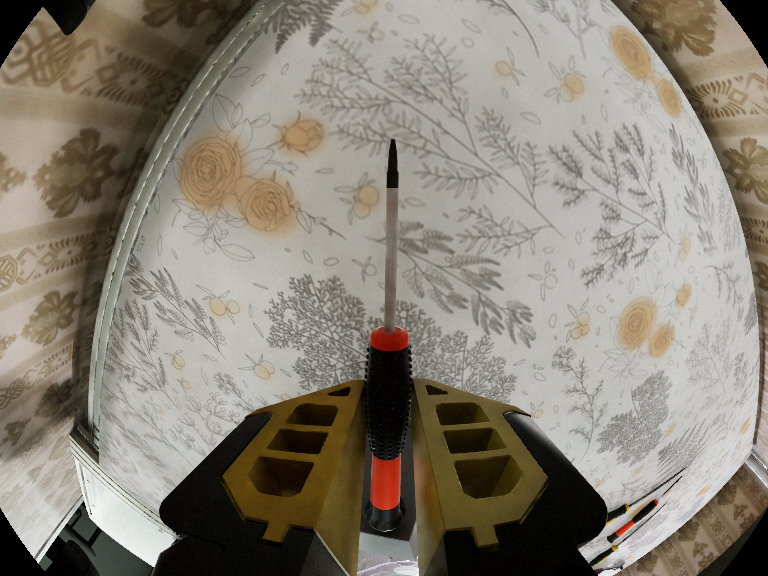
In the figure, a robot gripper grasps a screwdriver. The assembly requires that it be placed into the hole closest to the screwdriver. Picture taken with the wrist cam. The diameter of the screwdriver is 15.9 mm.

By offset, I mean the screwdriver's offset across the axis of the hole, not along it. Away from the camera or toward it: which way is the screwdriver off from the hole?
toward

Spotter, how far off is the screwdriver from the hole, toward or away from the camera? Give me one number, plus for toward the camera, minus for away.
+6.2 mm

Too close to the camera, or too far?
Too close.

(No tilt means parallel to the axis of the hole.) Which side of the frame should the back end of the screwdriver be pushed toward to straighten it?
Left

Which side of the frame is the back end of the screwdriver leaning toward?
Right
